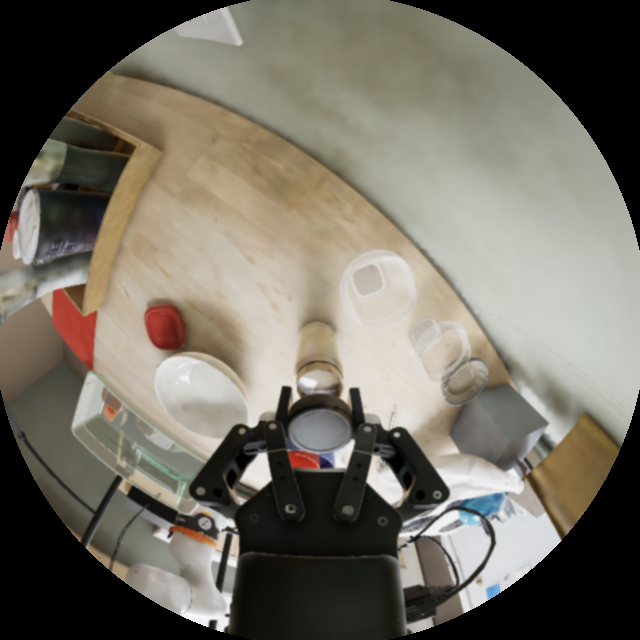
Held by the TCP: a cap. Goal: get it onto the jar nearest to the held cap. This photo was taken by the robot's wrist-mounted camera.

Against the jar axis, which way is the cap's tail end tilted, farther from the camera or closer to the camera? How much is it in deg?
8° closer

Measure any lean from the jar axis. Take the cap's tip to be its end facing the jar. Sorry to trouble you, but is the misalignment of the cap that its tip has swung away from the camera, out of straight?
Yes

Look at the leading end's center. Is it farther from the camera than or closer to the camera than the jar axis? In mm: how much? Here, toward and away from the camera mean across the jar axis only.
2.9 mm farther

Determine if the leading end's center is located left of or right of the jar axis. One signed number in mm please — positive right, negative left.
0.3

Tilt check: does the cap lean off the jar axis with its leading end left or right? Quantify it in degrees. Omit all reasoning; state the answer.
1° left

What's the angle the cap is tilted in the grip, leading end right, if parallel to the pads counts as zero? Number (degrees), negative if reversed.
-2
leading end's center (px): (320, 419)
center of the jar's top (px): (319, 389)
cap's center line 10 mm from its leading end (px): (320, 427)
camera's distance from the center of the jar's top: 19.6 cm
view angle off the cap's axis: 38°
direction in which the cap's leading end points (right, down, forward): [-0.03, -0.21, 0.98]
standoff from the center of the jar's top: 33.6 mm
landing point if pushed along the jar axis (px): (319, 392)
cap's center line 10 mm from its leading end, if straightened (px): (320, 429)
